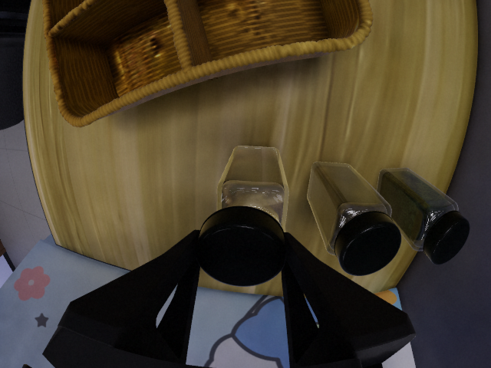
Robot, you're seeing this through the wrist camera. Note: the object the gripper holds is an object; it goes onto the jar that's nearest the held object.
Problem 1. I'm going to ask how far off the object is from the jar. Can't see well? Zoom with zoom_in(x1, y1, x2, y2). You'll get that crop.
zoom_in(150, 150, 310, 310)
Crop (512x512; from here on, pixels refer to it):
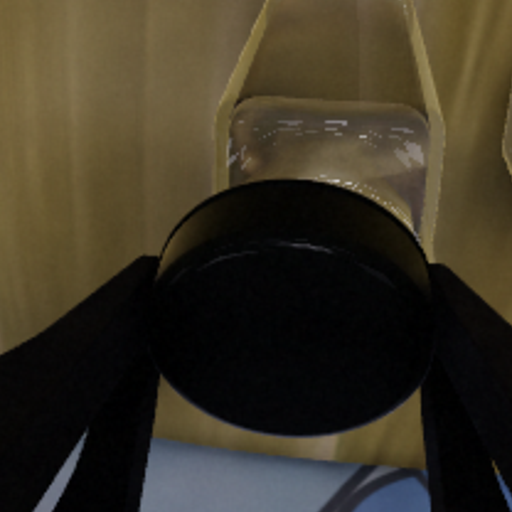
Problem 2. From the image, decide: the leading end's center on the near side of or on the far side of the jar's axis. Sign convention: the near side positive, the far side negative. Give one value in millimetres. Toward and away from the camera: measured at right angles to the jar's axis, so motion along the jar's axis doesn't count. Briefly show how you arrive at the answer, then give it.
Leading end at [294, 293], jar at [319, 274]
Gap along the axis ≈ 4.4 mm
Pushed straight on, it lands at [296, 276]
Its miss has a component of 4.6 px to the far side
Scale that way ≈ 4.82 px/mm
Offset = 4.6 / 4.82 = 1.0 mm
=> -1.0
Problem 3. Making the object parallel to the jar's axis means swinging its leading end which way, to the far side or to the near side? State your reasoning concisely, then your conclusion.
If it were straight, the object would be seen about 39° from end-on
It's seen about 41° from end-on
Its back end leans 41 - 39 = 2° to the far side, so its leading end points to the near side
=> far side
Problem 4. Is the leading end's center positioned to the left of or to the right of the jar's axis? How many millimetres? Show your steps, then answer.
Leading end at [294, 293], jar at [319, 274]
Gap along the axis ≈ 4.4 mm
Pushed straight on, it lands at [296, 276]
Its miss has a component of 23.5 px left
Scale that way ≈ 6.16 px/mm
Offset = 23.5 / 6.16 = 3.8 mm
=> 3.8 mm left
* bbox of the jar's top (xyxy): [204, 174, 434, 356]
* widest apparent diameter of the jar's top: 230 px
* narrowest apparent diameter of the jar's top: 182 px
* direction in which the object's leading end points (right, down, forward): [0.06, -0.44, 0.90]
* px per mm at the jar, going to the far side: 4.8
